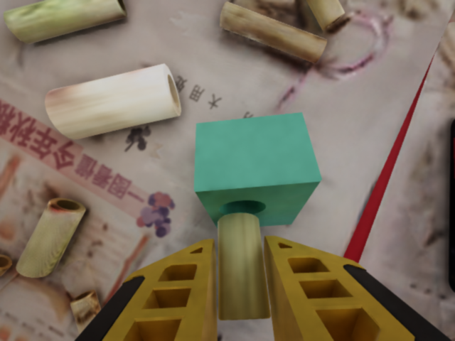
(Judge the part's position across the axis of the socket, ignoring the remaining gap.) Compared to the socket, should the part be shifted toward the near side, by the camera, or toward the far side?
Toward the near side, 11.1 mm.

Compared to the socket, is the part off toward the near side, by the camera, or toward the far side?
Toward the far side, 11.1 mm.

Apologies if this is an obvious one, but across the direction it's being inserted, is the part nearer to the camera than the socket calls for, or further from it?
further

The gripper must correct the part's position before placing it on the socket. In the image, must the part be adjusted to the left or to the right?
To the right

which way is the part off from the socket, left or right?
left

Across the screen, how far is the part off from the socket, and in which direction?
2.2 mm to the left

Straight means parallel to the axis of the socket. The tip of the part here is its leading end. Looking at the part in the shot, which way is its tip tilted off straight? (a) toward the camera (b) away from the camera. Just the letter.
b
